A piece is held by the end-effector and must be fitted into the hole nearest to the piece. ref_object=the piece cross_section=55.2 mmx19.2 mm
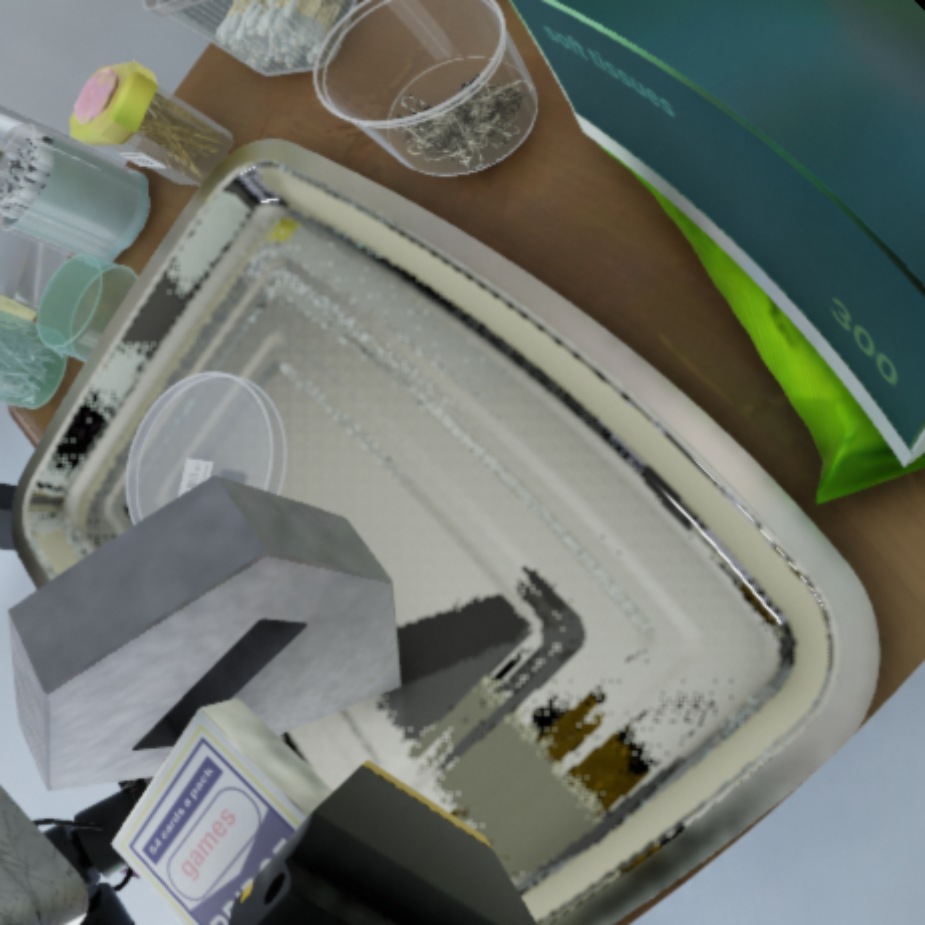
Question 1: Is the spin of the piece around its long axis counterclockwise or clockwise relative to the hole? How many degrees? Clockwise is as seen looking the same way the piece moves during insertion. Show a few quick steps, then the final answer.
Across its leading end, its midline runs from (128, 835) to (218, 700)
Matched to the hole, that would run from (130, 835) to (217, 700)
So it's rolled about 1° clockwise
Answer: 1 deg clockwise
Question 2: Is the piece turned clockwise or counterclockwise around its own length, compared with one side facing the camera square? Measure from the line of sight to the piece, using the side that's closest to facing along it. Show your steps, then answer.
Across its leading end, its midline runs from (128, 835) to (218, 700)
Square to the camera, that would run from (100, 839) to (240, 706)
So it's rolled about 36° counterclockwise
Answer: counterclockwise
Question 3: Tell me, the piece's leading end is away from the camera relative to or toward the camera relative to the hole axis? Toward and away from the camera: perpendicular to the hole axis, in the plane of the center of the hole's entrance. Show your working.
Leading end at (170, 773), hole at (216, 689)
Gap along the axis ≈ 8.3 mm
Pushed straight in, it lands at (158, 748)
Its miss has a component of 24.6 px away from the camera
Scale that way ≈ 1.32 px/mm
Offset = 24.6 / 1.32 = 18.6 mm
Answer: away
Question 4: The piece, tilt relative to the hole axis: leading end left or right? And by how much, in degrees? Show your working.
Leading end at (170, 773)
30 mm back along its center line: (242, 848)
If it were straight, that would be at (218, 866)
The difference has a component of 30.0 px right
At about 3.68 px/mm, that's 30.0 / 3.68 = 8.2 mm
Its tail end leans asin(8.2 / 30) = 16° that way, so its leading end points left
Answer: 16 deg left
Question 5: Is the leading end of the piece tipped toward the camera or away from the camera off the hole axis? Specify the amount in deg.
0 deg
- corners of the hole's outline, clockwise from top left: (260, 618), (310, 623), (181, 745), (129, 750)
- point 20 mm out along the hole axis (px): (252, 753)
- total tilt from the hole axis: 16 deg
